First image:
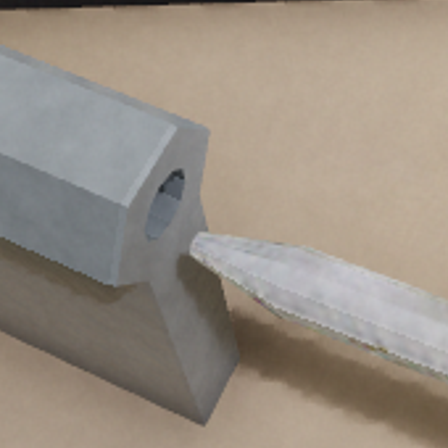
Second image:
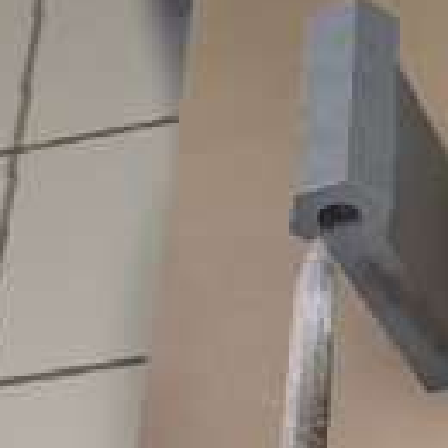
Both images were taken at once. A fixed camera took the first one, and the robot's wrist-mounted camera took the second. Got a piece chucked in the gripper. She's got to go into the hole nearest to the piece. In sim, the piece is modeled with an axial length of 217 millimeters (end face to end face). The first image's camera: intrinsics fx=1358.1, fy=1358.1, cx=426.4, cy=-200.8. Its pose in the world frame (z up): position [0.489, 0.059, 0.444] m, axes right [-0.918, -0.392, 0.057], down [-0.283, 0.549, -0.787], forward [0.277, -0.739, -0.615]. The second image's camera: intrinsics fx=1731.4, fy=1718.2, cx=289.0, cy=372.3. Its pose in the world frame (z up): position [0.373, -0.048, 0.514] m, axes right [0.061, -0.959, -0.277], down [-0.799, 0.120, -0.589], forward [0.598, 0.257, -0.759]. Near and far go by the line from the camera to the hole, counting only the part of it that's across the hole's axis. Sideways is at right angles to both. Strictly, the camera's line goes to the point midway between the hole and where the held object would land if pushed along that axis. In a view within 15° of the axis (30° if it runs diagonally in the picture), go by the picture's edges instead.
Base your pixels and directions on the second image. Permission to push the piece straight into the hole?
Not yet. Tilt the piece's tail end 3.0° further from the camera, pivoting on its leading end. Shift the piece 2.5 mm to the right. Then push it straight in.
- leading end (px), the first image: (196, 244)
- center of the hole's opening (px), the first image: (165, 205)
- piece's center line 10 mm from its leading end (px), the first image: (308, 287)
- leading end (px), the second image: (320, 242)
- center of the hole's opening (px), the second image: (340, 218)
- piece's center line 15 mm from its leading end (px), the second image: (313, 326)
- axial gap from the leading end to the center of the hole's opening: 4.4 mm
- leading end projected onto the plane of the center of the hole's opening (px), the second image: (321, 218)
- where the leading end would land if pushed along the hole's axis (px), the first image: (148, 224)
